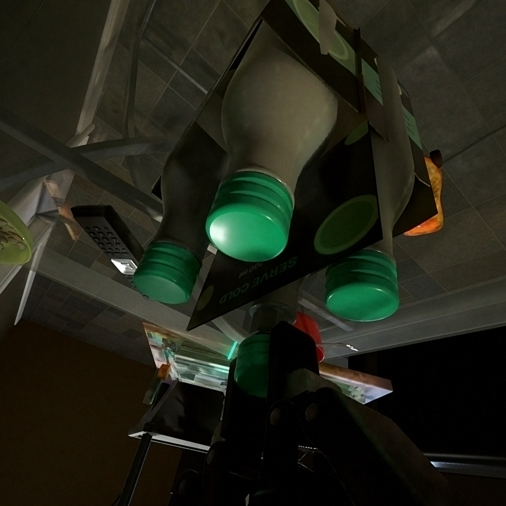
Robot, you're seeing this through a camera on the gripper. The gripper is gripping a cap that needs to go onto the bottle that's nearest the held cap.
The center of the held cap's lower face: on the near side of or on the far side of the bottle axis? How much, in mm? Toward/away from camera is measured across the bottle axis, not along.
Near side, 9.4 mm

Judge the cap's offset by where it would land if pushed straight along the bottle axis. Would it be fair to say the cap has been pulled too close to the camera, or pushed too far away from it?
pulled

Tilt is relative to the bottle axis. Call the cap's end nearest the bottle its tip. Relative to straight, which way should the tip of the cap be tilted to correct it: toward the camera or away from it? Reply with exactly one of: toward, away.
toward

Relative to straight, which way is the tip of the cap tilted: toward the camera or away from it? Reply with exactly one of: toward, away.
away

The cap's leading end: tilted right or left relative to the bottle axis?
Left

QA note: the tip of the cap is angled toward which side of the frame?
Left

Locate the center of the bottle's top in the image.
(268, 339)

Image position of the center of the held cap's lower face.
(265, 351)

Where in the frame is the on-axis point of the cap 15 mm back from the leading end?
(263, 381)

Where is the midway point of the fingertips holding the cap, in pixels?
(273, 351)

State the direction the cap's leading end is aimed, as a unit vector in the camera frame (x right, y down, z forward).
[0.09, -0.58, 0.81]

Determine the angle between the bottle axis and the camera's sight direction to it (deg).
67.7°

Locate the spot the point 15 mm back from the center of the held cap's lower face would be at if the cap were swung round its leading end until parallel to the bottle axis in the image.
(259, 385)

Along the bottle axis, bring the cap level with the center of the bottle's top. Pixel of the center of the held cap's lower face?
(269, 331)
